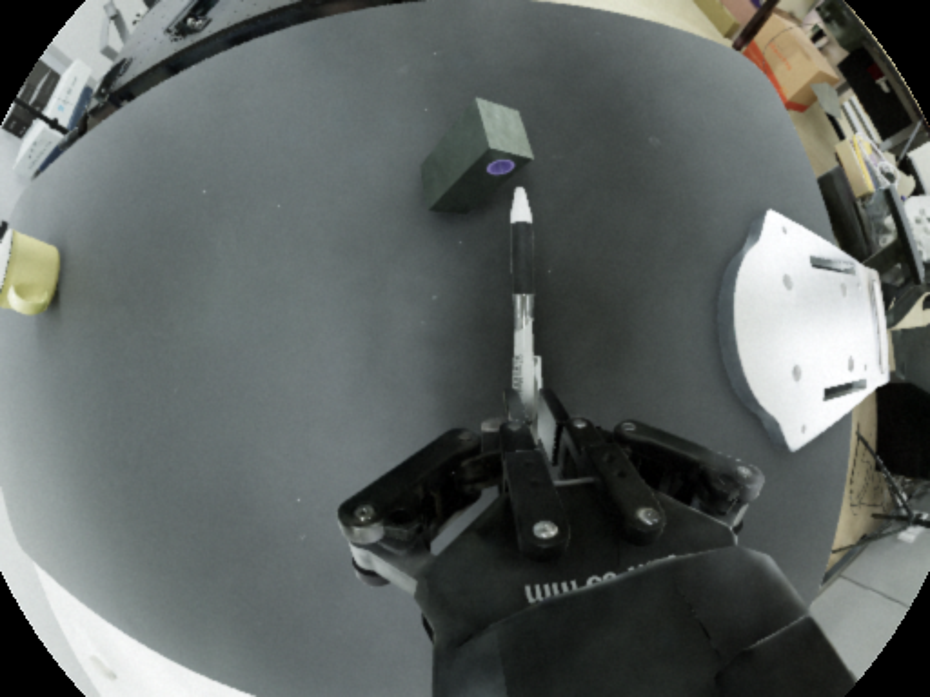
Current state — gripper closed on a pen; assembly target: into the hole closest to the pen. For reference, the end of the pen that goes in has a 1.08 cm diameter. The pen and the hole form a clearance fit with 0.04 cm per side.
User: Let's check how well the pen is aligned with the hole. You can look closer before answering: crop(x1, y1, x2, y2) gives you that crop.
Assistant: crop(410, 90, 600, 280)
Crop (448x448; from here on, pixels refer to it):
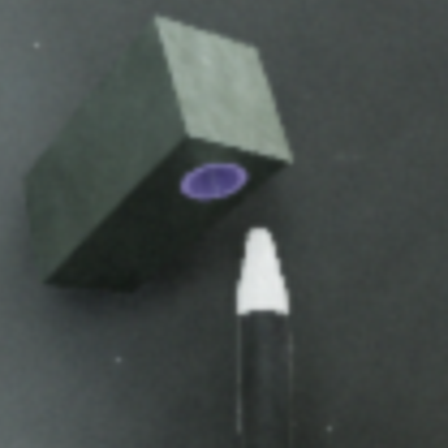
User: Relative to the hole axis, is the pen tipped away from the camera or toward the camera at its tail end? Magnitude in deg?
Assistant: Away, 6 degrees
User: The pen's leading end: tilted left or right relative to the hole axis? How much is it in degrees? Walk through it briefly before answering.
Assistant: Leading end at (259, 231)
30 mm back along its center line: (264, 370)
If it were straight, that would be at (292, 363)
The difference has a component of 28.6 px left
At about 5.0 px/mm, that's 28.6 / 5.0 = 5.7 mm
Its tail end leans asin(5.7 / 30) = 11° that way, so its leading end points right
So: Right, 11 degrees
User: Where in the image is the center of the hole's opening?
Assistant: (213, 181)
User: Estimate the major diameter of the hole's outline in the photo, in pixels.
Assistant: 54 px
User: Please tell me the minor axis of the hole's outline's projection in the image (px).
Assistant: 27 px
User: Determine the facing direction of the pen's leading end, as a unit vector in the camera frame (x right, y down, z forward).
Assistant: [-0.01, -1.00, -0.09]
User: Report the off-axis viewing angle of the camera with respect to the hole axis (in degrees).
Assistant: 59 degrees
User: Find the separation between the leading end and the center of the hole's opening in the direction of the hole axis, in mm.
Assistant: 14.4 mm
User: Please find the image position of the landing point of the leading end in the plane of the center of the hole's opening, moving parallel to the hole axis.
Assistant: (243, 175)
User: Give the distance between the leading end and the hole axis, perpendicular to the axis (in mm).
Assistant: 6.6 mm
